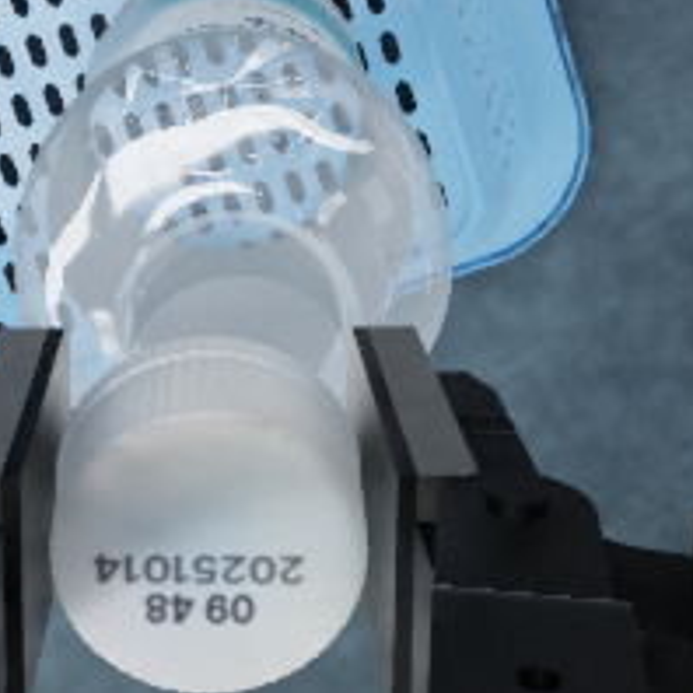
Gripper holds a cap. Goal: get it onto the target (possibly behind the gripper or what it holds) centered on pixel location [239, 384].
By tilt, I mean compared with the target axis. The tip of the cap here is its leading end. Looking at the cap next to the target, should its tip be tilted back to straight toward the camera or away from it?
Its tip should be tilted back away from the camera.
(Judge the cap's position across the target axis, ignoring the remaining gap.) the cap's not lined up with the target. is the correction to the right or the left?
to the right
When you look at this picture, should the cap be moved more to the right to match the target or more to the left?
right
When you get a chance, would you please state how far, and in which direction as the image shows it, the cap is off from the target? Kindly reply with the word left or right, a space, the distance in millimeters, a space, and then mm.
left 3.3 mm
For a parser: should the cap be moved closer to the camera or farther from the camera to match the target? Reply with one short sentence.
It should be moved closer to the camera.
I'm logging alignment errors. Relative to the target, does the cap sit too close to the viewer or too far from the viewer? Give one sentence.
It sits too far from the viewer.
